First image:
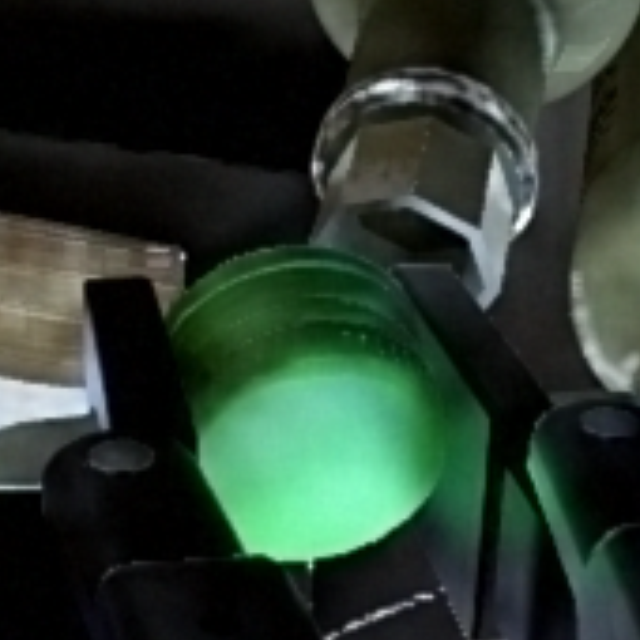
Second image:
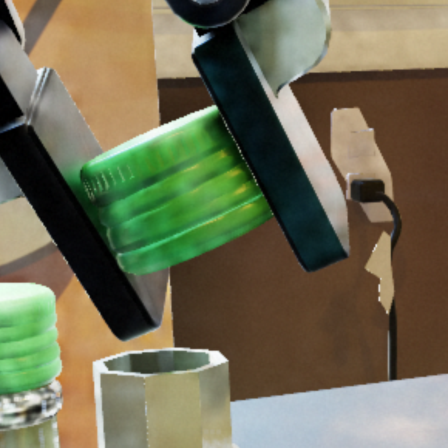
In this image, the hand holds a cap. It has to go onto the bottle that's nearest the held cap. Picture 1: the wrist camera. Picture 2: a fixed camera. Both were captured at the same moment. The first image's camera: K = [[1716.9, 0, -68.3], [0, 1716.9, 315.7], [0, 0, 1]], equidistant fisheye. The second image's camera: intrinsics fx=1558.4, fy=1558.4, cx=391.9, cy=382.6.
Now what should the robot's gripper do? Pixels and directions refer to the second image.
Swing the cap's back end 21 degrees right, pivoting on its leading end. Move the cap 0.8 cm left and 0.6 cm away from the camera. Then slide it straight on.
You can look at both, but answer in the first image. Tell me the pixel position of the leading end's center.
(282, 343)
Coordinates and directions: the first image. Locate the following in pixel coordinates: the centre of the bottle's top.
(402, 273)
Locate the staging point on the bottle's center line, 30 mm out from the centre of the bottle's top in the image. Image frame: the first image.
(350, 482)
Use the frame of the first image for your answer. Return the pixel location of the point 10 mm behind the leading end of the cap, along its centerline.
(300, 415)
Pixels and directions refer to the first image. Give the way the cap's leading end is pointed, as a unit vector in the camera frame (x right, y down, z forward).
[-0.01, -0.63, 0.77]
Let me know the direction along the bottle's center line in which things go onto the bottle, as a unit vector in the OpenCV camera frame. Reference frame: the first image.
[0.35, -0.65, 0.67]
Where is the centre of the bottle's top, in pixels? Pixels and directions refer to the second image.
(159, 361)
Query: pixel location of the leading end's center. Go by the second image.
(207, 242)
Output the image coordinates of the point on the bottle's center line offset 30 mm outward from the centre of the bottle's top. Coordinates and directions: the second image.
(147, 161)
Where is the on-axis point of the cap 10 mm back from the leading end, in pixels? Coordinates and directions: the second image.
(178, 178)
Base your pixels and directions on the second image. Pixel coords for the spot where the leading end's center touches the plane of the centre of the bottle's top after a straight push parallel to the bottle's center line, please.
(213, 367)
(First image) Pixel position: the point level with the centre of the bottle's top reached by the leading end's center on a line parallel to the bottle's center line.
(319, 223)
